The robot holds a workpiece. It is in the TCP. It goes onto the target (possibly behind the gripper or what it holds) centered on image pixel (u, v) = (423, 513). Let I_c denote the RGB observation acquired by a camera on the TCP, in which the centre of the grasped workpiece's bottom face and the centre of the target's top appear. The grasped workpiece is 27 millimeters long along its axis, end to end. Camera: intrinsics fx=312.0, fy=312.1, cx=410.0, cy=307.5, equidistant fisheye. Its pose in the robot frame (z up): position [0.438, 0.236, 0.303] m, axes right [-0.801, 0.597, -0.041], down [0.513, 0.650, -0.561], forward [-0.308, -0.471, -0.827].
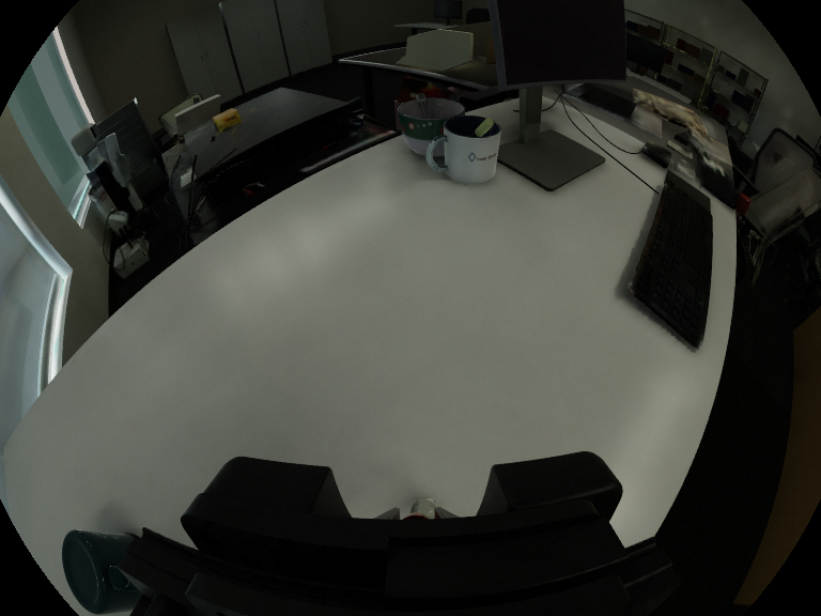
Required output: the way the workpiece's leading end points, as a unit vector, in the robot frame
[-0.10, -0.07, -0.99]

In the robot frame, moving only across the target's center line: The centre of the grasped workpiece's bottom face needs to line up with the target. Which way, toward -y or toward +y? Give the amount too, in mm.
-y, 2.2 mm

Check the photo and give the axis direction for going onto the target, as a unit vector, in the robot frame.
[0.00, 0.00, -1.00]

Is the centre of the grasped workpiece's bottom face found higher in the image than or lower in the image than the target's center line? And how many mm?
Lower, 4.9 mm

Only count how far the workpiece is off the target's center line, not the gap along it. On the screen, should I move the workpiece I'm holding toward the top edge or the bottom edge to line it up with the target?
top

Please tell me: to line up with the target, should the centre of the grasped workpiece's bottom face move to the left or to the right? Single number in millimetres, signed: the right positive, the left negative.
2.9

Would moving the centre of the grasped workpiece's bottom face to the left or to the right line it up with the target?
Right
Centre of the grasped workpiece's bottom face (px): [417, 525]
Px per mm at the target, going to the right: 1.7
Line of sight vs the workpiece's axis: 13 degrees
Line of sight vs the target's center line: 4 degrees
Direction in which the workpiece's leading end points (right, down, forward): [0.08, 0.46, 0.88]
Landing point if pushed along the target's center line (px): [418, 521]
